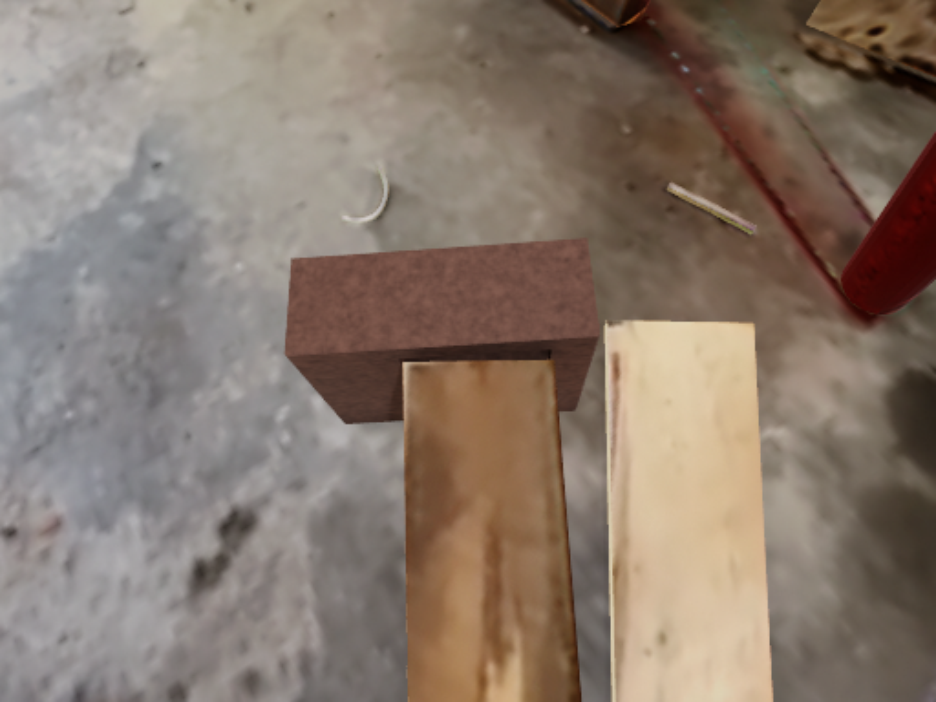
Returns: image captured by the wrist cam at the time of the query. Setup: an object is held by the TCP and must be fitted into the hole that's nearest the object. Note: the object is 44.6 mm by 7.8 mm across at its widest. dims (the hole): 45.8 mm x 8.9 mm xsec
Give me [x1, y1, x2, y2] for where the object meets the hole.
[350, 222, 830, 702]
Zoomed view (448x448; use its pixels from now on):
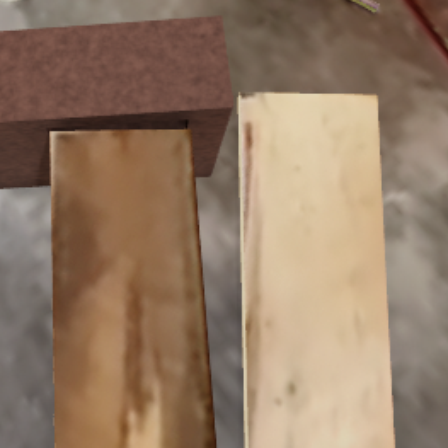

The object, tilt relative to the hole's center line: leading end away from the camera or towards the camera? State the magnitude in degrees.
0°

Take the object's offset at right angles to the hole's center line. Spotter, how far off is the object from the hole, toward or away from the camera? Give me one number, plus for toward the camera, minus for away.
+3 mm

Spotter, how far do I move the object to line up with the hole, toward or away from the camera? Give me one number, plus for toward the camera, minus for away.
-3 mm
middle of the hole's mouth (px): (117, 129)
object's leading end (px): (120, 132)
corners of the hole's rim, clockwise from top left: (45, 128), (188, 119), (187, 129), (50, 138)
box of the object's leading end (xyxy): [49, 125, 191, 139]
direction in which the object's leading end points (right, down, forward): [-0.04, -0.92, 0.38]
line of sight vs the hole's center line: 68°
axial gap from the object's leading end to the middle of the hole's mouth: 2 mm
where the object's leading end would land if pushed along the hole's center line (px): (120, 126)
